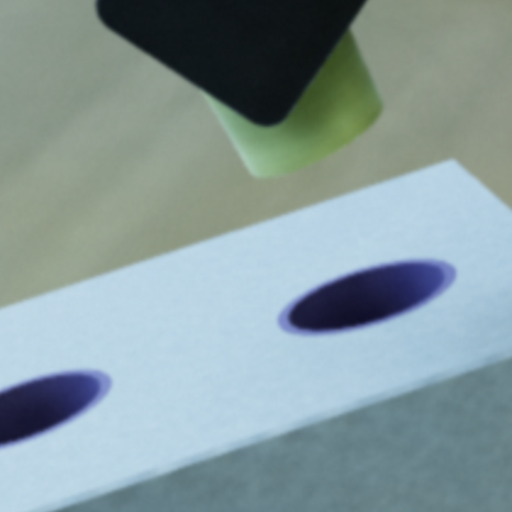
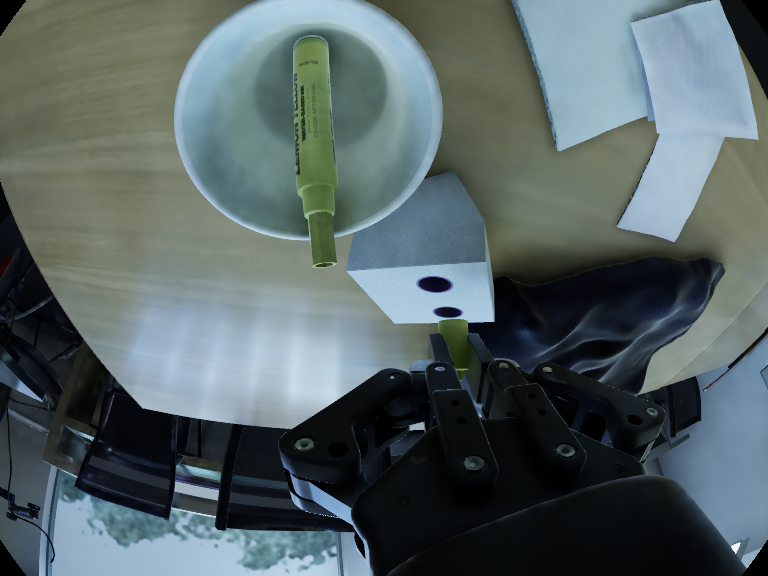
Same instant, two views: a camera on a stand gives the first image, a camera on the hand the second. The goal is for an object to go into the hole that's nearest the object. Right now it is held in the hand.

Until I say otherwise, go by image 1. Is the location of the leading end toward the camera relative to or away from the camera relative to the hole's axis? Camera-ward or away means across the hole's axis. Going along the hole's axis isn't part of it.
toward
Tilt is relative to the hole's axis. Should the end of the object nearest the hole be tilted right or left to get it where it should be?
left
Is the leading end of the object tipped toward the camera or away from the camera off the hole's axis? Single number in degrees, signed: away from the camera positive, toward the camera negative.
+4
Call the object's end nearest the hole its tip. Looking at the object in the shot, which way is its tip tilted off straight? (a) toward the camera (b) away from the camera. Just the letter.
b
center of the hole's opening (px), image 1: [366, 296]
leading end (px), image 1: [317, 137]
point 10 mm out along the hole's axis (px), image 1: [342, 215]
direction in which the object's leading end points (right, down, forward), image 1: [0.45, 0.80, 0.40]
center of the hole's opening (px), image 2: [434, 284]
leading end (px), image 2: [453, 321]
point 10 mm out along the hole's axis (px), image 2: [433, 300]
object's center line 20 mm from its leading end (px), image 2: [453, 358]
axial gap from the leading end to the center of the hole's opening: 22.1 mm
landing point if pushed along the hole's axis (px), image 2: [454, 285]
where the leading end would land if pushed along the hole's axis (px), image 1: [373, 327]
